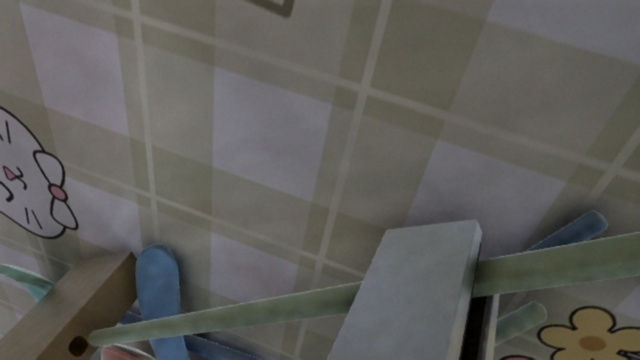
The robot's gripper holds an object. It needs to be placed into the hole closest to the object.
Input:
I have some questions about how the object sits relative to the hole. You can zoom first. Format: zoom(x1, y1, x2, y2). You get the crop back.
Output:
zoom(20, 250, 130, 360)
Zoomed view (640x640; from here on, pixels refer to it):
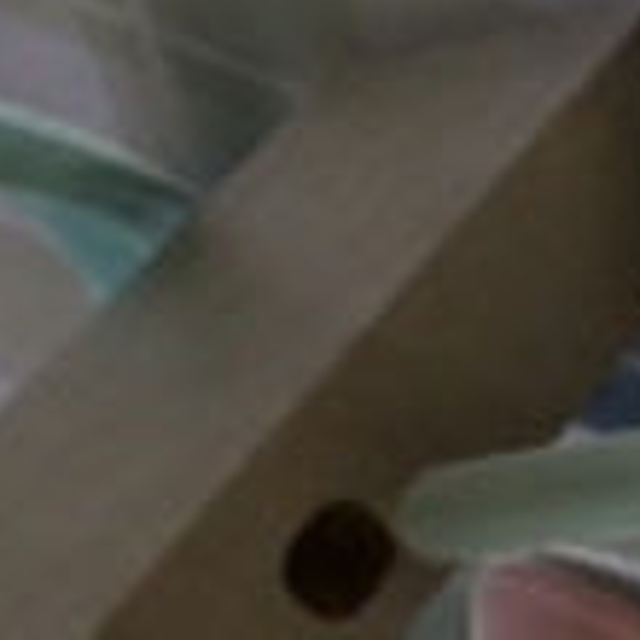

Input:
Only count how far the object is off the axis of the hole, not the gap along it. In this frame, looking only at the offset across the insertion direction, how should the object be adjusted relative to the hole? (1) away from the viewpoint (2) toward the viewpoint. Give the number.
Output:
2

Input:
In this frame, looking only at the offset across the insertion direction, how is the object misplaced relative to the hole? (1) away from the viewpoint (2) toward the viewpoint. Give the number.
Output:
1

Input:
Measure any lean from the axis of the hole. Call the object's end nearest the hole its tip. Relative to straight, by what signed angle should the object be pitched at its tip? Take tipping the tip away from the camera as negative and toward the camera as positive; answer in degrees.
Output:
-4°

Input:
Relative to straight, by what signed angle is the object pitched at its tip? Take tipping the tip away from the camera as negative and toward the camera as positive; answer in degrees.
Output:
+4°

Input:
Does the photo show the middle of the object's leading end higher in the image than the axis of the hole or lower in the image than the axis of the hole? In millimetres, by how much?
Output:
Higher, 2 mm

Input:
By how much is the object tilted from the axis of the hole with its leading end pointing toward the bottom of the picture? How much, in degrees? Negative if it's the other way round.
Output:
4

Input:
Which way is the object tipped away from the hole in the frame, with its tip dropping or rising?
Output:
dropping

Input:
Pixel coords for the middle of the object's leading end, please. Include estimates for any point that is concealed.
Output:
(425, 516)

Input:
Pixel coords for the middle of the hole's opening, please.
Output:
(339, 559)

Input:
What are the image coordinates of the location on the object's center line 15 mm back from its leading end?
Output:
(593, 489)

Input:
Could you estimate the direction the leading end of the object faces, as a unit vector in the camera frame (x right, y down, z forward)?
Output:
[-0.86, 0.25, 0.44]

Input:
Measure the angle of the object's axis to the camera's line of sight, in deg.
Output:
36°

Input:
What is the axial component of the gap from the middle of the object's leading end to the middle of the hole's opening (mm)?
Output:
5 mm

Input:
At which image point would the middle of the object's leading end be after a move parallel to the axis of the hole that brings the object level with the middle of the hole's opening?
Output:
(374, 518)

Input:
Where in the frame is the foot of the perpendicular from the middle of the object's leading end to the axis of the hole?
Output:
(390, 557)

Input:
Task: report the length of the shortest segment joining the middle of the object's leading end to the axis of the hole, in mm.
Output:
3 mm
